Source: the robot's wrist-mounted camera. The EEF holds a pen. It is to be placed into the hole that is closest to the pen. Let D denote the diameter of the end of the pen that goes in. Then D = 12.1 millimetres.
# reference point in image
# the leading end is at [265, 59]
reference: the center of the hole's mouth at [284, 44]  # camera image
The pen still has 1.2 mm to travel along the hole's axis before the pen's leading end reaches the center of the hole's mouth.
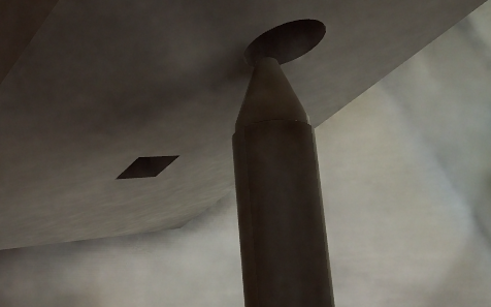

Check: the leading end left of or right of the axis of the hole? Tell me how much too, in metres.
left, 0.0034 m
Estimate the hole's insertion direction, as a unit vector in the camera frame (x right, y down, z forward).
[-0.31, -0.89, 0.32]
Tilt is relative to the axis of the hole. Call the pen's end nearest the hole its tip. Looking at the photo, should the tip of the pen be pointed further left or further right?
It should be pointed further left.
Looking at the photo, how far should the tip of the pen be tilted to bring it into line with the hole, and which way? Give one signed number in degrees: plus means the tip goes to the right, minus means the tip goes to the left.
-14°
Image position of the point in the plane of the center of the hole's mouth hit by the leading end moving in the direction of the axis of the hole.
[263, 52]
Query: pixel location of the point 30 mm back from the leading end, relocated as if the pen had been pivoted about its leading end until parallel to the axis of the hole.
[337, 243]
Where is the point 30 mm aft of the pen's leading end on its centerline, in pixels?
[284, 254]
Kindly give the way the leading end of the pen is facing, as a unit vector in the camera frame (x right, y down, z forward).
[-0.07, -0.94, 0.33]
